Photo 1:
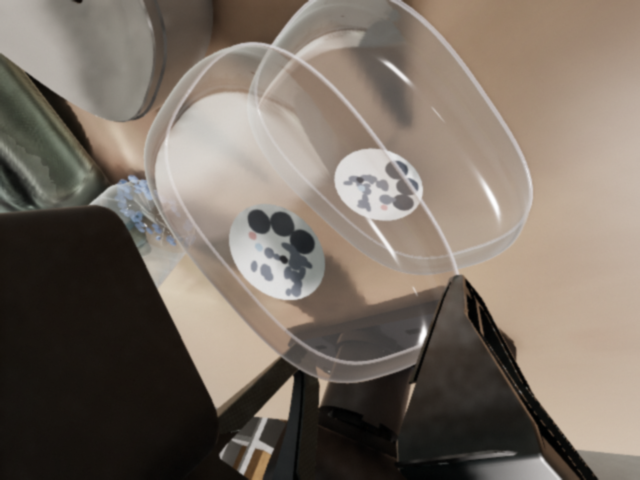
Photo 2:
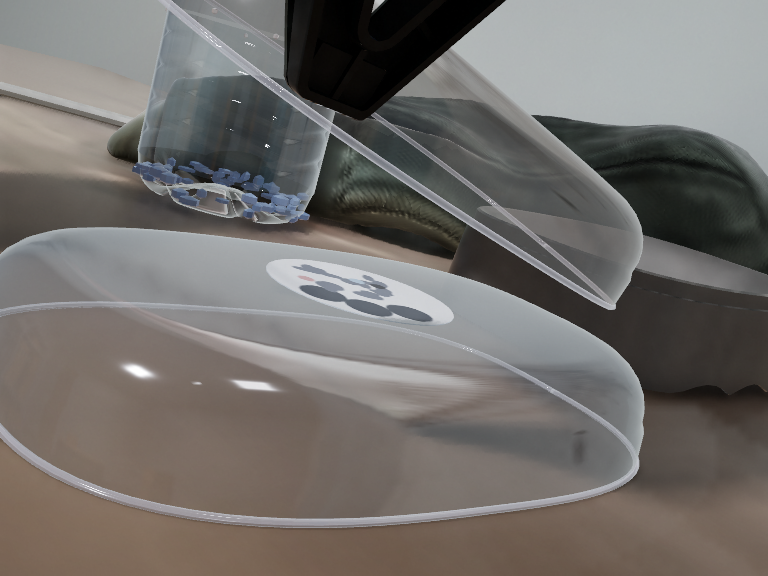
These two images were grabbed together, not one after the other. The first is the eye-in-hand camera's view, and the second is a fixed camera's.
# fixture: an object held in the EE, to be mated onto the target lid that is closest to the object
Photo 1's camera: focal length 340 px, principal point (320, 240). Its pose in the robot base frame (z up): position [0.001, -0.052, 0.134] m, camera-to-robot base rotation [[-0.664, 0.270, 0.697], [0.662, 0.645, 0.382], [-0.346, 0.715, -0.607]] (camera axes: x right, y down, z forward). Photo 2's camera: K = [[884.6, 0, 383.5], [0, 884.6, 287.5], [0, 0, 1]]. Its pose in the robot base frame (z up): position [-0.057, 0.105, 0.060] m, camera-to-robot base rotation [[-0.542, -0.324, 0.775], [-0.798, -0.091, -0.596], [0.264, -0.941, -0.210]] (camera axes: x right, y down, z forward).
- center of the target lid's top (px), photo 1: (376, 188)
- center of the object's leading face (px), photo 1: (300, 229)
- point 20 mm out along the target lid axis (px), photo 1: (364, 220)
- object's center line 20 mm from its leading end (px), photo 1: (277, 251)
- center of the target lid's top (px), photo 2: (359, 289)
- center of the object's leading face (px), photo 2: (385, 141)
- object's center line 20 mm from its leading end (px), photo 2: (441, 65)
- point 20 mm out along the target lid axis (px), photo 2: (386, 191)
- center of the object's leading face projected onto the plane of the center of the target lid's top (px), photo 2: (352, 262)
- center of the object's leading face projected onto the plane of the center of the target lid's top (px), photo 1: (323, 187)
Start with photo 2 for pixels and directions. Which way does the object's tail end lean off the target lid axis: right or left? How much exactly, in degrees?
right, 21 degrees
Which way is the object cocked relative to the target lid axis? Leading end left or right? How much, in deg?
left, 21 degrees
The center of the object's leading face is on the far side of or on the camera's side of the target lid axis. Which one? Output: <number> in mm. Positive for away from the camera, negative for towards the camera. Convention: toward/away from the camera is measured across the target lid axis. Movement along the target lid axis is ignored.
25
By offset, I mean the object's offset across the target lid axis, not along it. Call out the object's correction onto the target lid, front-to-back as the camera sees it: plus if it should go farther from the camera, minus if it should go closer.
-25 mm
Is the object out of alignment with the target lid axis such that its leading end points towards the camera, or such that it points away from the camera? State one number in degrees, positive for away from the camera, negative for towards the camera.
1
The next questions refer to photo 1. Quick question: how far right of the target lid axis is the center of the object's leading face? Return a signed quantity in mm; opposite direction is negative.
-21
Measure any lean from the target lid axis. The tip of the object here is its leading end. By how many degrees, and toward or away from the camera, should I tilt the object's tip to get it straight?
20 degrees, toward the camera.
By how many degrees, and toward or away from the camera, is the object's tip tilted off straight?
20 degrees, away from the camera.
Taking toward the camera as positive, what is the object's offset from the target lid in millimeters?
-13 mm
